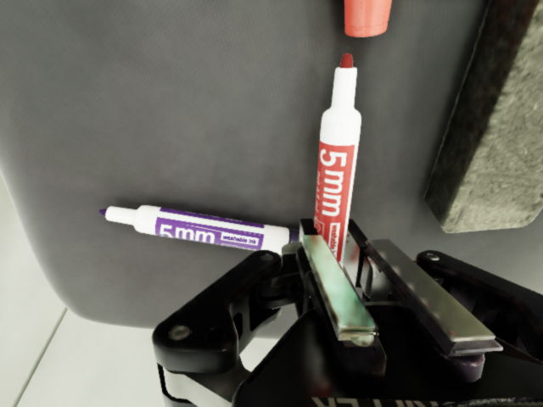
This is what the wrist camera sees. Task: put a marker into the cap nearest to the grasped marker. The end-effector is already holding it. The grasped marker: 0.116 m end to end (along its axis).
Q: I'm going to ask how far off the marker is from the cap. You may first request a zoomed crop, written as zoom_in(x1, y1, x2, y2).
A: zoom_in(300, 10, 440, 150)
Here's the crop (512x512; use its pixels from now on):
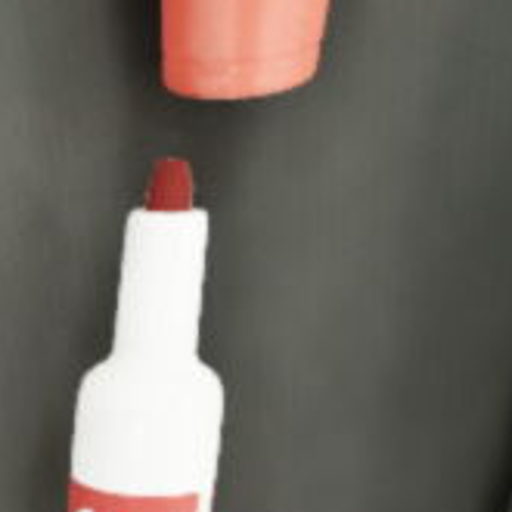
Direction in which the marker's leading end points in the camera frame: [-0.01, -0.88, -0.48]

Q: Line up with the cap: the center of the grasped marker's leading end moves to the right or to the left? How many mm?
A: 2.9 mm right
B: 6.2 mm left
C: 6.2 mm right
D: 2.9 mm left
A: C

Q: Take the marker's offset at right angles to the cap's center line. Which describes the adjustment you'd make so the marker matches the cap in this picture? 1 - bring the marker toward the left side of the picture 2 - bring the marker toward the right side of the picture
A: 2
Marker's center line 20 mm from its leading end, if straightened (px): (164, 336)
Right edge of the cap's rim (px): (305, 74)
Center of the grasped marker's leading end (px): (173, 159)

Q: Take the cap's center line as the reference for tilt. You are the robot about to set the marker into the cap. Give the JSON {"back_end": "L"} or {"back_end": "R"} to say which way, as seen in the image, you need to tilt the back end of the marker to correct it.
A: {"back_end": "R"}

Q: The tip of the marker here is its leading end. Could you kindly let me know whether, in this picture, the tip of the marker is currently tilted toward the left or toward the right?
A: The tip is tilted toward the right.
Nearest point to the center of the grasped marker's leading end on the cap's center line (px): (232, 143)
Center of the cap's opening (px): (237, 79)
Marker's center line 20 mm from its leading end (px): (154, 349)

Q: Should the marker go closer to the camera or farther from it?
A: Farther
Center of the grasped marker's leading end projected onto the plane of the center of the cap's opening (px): (175, 95)

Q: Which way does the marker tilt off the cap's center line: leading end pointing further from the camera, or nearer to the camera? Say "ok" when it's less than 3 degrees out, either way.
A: Further
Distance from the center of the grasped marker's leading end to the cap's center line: 7.6 mm
